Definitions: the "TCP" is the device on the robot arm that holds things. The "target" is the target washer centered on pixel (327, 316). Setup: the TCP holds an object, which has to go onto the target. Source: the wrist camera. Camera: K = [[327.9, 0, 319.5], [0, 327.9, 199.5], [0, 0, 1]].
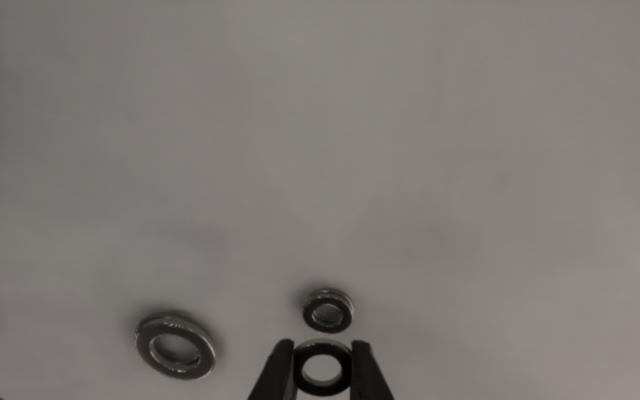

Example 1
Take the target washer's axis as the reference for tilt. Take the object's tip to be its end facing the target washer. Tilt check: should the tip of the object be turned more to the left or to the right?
right

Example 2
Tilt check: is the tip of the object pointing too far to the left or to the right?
left

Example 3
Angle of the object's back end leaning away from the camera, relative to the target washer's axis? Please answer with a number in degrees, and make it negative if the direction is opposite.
-8

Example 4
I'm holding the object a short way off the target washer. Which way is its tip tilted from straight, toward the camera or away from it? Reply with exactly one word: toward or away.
away

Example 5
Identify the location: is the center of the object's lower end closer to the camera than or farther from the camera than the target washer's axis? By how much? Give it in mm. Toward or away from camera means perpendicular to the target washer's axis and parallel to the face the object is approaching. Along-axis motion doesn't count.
11 mm closer

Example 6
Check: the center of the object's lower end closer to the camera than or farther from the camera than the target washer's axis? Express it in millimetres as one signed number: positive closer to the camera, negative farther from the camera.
11
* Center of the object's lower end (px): (322, 365)
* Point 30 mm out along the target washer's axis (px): (320, 391)
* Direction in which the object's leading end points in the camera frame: [0.01, -0.31, 0.95]
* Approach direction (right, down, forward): [0.09, -0.43, 0.90]
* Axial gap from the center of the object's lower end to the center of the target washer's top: 30 mm
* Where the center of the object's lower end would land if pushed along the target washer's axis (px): (329, 294)
